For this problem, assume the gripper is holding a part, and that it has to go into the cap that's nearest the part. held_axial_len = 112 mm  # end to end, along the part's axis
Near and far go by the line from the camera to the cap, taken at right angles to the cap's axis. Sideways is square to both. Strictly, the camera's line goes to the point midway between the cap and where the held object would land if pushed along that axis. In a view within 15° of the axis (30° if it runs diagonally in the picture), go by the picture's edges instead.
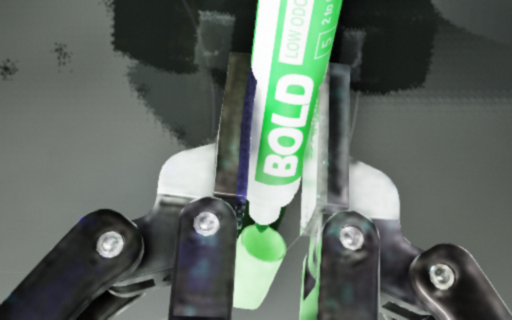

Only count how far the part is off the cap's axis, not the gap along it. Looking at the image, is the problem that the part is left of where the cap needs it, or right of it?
It's left of it.

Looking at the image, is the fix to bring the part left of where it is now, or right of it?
The fix is to bring it right.

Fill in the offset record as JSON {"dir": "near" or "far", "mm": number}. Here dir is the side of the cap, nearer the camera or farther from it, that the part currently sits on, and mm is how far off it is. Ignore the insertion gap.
{"dir": "far", "mm": 1.1}

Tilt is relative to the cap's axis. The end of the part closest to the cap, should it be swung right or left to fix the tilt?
It should be swung left.

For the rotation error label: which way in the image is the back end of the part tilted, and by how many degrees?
Left, 11°

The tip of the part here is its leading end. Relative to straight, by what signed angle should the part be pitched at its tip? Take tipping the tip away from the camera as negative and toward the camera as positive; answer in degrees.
+8°

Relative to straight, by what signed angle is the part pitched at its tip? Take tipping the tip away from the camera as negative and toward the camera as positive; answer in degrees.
-8°

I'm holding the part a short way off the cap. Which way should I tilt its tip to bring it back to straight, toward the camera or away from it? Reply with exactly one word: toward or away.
toward
